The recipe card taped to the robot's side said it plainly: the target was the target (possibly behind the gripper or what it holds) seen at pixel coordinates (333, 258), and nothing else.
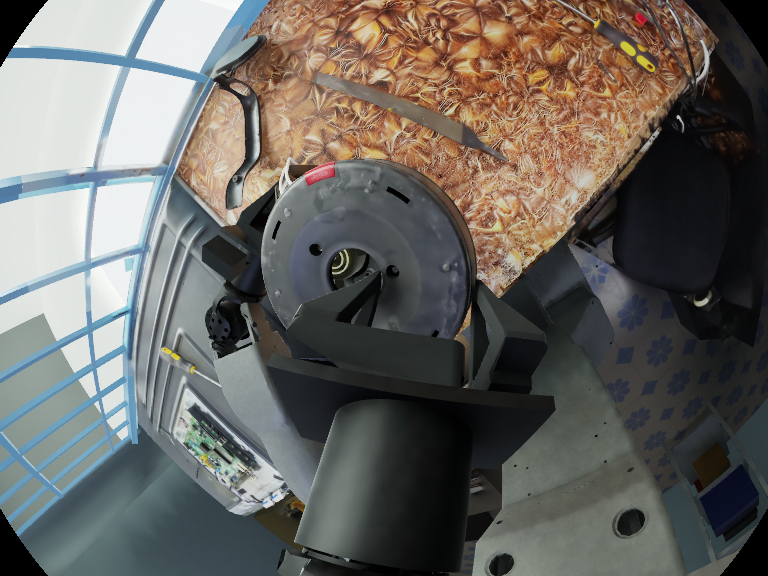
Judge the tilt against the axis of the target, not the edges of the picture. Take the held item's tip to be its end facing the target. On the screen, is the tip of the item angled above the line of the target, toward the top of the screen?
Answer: Yes

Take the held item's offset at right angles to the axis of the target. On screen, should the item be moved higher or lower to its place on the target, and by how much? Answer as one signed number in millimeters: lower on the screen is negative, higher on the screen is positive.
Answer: +3.1 mm

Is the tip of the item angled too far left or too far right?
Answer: Too far right

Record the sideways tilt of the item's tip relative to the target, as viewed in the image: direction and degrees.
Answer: Right, 4°

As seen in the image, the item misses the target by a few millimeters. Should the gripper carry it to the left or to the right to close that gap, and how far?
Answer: To the left, 30.8 mm
